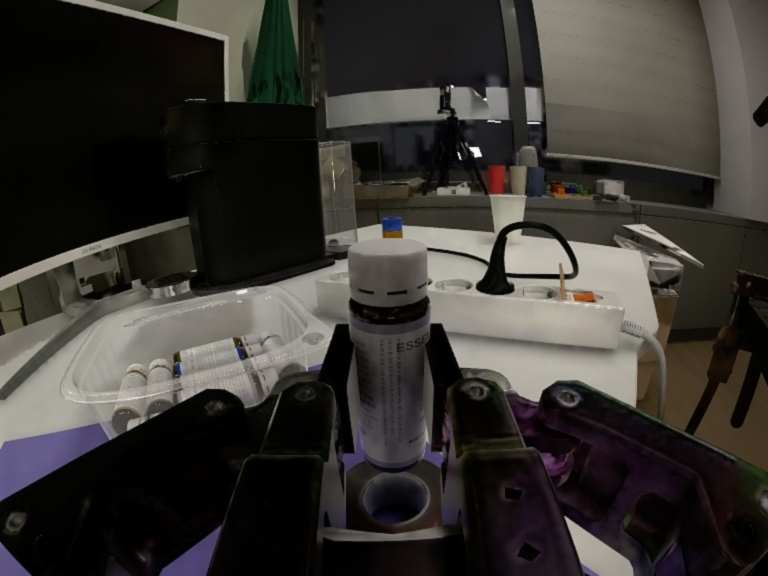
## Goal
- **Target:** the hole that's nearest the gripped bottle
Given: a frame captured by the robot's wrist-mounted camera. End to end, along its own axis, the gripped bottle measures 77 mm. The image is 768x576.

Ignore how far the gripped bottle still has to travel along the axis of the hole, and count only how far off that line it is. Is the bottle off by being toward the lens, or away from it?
Away from the lens, 2.3 mm.
